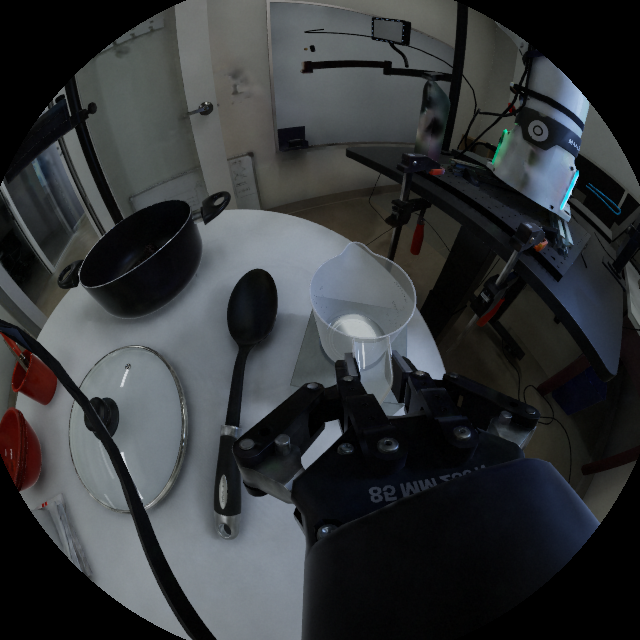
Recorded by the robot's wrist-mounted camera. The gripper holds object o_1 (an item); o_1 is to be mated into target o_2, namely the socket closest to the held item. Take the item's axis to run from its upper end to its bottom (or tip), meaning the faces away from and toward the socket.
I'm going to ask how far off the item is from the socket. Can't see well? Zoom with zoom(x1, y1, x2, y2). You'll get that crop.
zoom(230, 220, 420, 410)
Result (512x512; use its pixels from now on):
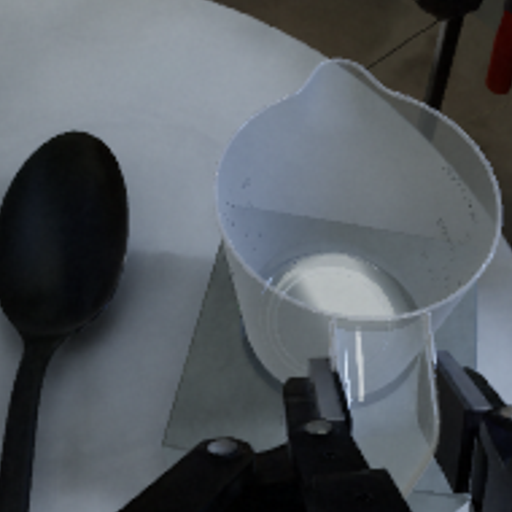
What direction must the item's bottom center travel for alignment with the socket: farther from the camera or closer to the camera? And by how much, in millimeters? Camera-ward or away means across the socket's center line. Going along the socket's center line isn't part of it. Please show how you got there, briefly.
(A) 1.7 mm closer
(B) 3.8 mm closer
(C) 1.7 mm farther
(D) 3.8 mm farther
Bottom at (332, 321), socket at (332, 325)
Gap along the axis ≈ 8.4 mm
Pushed straight in, it lands at (330, 332)
Its miss has a component of 8.0 px closer to the camera
Scale that way ≈ 2.13 px/mm
Offset = 8.0 / 2.13 = 3.8 mm
Final answer: D
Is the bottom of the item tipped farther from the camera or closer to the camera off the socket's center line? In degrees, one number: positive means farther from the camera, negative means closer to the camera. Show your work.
Bottom at (332, 321)
50 mm back along its center line: (346, 254)
If it were straight, that would be at (349, 242)
The difference has a component of 11.0 px closer to the camera
At about 2.43 px/mm, that's 11.0 / 2.43 = 4.5 mm
Its upper end leans asin(4.5 / 50) = 5° that way, so its bottom points farther from the camera
Final answer: 5
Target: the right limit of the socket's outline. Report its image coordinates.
(422, 344)
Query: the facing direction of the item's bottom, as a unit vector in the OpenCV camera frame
[0.03, 0.51, 0.86]
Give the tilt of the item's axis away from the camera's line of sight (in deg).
26°
